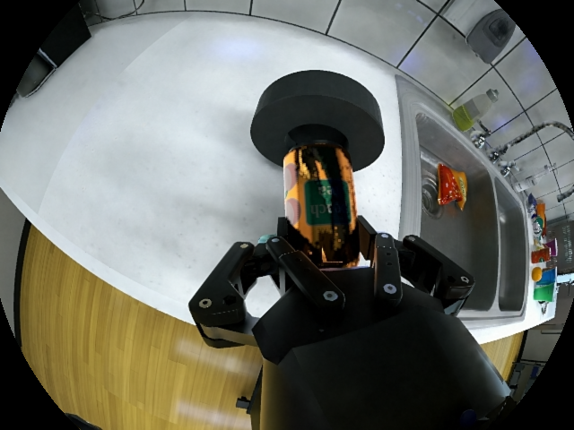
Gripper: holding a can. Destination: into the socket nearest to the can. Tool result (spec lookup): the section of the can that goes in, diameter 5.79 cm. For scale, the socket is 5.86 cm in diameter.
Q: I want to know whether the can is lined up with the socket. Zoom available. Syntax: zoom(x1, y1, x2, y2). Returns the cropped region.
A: zoom(180, 80, 390, 290)
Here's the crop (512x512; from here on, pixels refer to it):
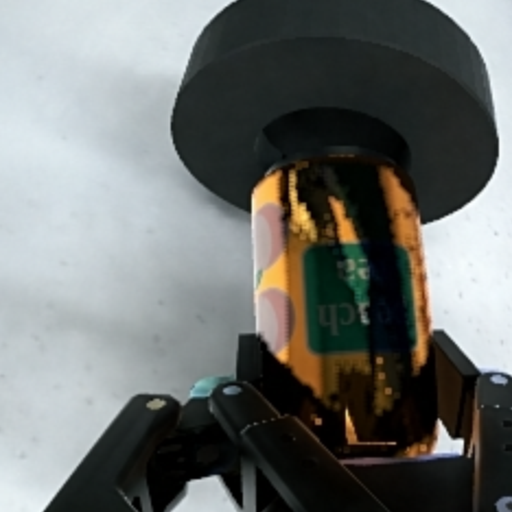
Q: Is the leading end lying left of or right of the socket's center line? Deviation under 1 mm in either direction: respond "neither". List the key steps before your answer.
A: Leading end at (331, 177), socket at (332, 159)
Gap along the axis ≈ 10.4 mm
Pushed straight in, it lands at (334, 154)
Its miss has a component of 0.7 px right
Scale that way ≈ 2.71 px/mm
Offset = 0.7 / 2.71 = 0.3 mm
Answer: neither
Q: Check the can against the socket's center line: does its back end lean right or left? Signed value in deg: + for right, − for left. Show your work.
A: Leading end at (331, 177)
50 mm back along its center line: (342, 314)
If it were straight, that would be at (318, 308)
The difference has a component of 25.3 px right
At about 3.08 px/mm, that's 25.3 / 3.08 = 8.2 mm
Its back end leans asin(8.2 / 50) = 9° that way, so its leading end points left
Answer: 9
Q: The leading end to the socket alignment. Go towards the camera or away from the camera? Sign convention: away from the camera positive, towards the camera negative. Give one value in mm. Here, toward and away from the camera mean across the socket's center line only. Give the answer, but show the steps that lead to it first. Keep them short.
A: Leading end at (331, 177), socket at (332, 159)
Gap along the axis ≈ 10.4 mm
Pushed straight in, it lands at (334, 154)
Its miss has a component of 4.3 px towards the camera
Scale that way ≈ 1.56 px/mm
Offset = 4.3 / 1.56 = 2.8 mm
Answer: 2.8
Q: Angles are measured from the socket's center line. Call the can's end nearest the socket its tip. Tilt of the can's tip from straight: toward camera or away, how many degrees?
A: Toward, 8°
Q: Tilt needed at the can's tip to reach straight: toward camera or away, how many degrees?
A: Away, 8°
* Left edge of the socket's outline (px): (255, 152)
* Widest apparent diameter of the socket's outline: 157 px
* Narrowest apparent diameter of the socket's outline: 91 px
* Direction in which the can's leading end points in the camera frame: [-0.04, -0.99, 0.16]
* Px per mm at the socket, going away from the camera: 1.5
